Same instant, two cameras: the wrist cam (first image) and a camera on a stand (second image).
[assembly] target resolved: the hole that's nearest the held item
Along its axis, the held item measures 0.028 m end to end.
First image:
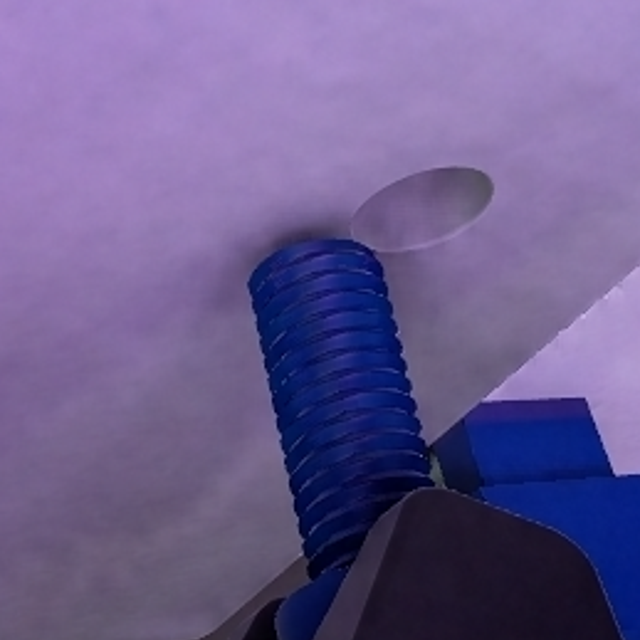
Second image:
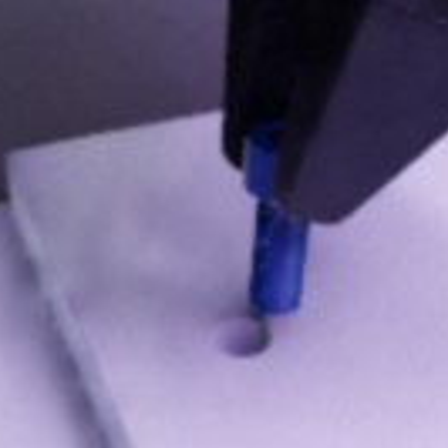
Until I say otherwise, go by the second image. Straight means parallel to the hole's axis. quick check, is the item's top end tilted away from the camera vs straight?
yes

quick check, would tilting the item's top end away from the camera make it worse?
yes

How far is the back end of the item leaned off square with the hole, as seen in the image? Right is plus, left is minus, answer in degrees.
2°

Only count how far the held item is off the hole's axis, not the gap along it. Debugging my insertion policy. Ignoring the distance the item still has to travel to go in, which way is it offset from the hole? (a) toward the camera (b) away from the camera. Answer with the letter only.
b

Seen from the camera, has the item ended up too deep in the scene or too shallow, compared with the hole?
Too deep

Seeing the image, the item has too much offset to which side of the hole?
The right
